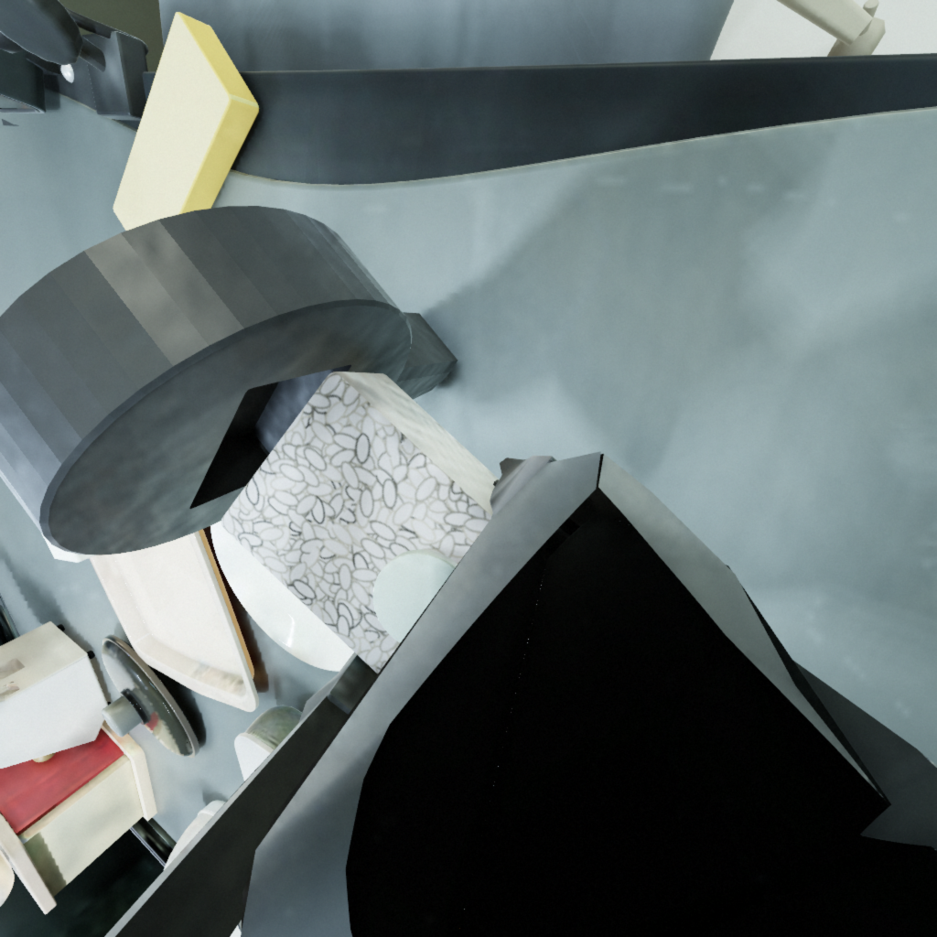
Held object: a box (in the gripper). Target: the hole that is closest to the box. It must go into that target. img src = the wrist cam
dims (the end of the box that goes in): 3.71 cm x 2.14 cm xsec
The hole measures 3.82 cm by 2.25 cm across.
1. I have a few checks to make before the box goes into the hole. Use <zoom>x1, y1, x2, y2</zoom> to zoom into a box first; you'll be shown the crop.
<zoom>60, 260, 520, 720</zoom>
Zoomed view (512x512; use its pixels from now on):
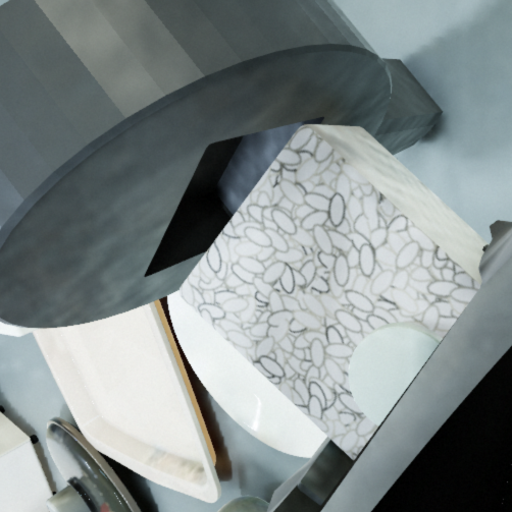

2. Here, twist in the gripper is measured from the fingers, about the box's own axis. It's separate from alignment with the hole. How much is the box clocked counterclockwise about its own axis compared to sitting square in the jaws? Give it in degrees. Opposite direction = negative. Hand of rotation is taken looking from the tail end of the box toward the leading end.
-6

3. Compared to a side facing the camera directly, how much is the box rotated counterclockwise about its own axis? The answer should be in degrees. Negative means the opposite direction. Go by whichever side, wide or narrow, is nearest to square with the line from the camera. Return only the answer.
27

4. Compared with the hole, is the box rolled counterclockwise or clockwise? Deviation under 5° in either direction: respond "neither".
Clockwise
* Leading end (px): (271, 203)
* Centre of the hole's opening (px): (231, 199)
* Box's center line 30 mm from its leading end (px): (397, 320)
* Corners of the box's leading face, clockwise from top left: (302, 119), (358, 123), (249, 262), (173, 293)
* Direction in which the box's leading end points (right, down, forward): [-0.73, -0.68, 0.03]
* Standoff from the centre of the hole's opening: 4.7 mm
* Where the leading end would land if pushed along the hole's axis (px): (255, 182)
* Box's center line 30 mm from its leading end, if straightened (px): (377, 338)
